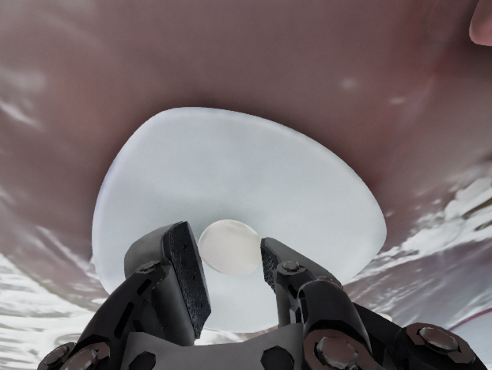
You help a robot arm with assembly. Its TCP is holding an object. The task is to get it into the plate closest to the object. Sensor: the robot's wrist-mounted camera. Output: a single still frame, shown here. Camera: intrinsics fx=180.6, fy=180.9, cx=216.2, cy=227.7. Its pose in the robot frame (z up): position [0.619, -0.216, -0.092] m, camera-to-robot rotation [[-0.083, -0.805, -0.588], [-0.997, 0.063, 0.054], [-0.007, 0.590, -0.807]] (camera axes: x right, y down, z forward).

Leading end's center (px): (231, 247)
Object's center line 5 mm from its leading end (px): (231, 252)
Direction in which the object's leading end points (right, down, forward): [0.10, -0.56, 0.82]
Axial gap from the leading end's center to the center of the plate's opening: 7 mm
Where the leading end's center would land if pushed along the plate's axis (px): (231, 240)
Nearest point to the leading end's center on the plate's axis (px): (228, 276)
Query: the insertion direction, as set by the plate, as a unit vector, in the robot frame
[0.00, 0.00, -1.00]
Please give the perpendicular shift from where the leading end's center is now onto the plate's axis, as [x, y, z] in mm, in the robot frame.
[-27.8, 3.3, 0.0]
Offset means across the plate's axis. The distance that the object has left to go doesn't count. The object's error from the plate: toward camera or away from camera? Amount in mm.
Toward camera, 28 mm.
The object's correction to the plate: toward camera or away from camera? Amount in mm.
Away from camera, 28 mm.
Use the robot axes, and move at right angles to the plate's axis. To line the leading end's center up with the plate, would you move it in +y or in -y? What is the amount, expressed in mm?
+y, 3 mm
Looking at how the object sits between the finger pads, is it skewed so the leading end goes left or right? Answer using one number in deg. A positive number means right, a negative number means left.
3
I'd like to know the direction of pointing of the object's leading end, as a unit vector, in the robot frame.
[-0.04, -0.09, -1.00]
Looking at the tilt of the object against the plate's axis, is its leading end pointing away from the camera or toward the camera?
Away
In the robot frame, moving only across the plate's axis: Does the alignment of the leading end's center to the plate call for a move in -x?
Yes
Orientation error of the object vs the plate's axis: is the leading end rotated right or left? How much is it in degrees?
Right, 5 degrees
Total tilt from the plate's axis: 5 degrees
